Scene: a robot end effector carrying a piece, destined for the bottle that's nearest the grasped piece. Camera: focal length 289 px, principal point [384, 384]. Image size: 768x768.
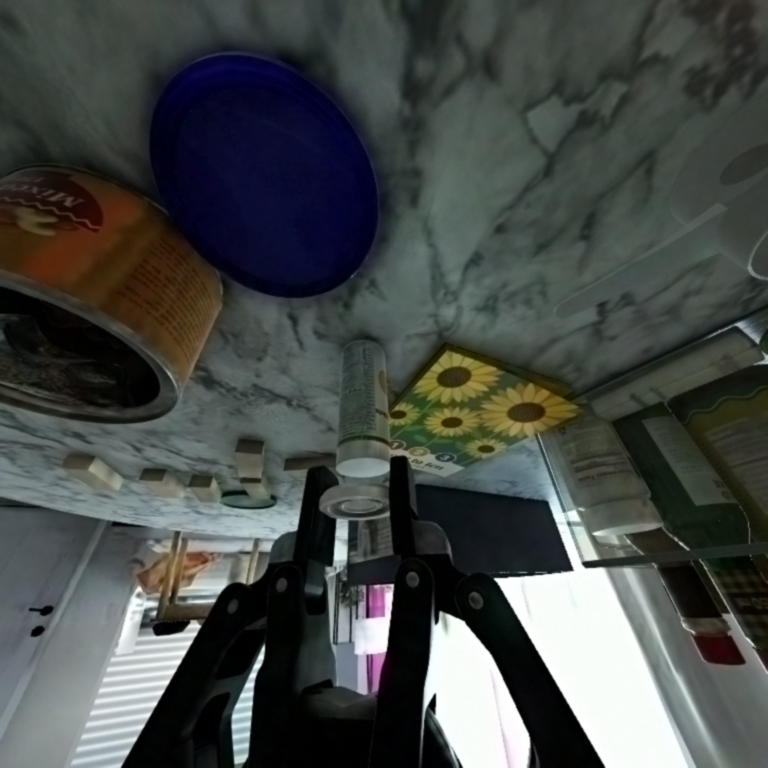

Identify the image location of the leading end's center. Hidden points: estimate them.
[359, 495]
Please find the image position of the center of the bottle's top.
[363, 468]
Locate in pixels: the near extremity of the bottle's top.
[364, 457]
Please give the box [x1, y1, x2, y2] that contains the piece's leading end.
[323, 481, 396, 506]
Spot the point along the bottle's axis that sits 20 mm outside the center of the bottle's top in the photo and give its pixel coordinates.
[363, 509]
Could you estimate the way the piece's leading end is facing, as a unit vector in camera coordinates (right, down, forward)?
[-0.04, -0.77, 0.64]
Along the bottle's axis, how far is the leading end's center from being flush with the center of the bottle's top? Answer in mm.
18 mm
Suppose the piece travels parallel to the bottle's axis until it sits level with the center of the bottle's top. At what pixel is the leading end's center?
[360, 455]
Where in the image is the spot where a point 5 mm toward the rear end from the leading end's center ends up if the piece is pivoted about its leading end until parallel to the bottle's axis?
[359, 507]
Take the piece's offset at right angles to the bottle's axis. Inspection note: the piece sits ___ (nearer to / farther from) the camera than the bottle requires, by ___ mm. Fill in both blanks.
Nearer to, 18 mm
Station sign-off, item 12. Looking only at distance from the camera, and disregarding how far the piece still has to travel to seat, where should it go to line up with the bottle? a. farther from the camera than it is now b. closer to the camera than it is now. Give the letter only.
a
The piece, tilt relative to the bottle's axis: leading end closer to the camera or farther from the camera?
Farther
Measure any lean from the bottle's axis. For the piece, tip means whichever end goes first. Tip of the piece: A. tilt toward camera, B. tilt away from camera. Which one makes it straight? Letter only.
A
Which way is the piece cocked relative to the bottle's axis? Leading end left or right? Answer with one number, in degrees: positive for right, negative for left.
0
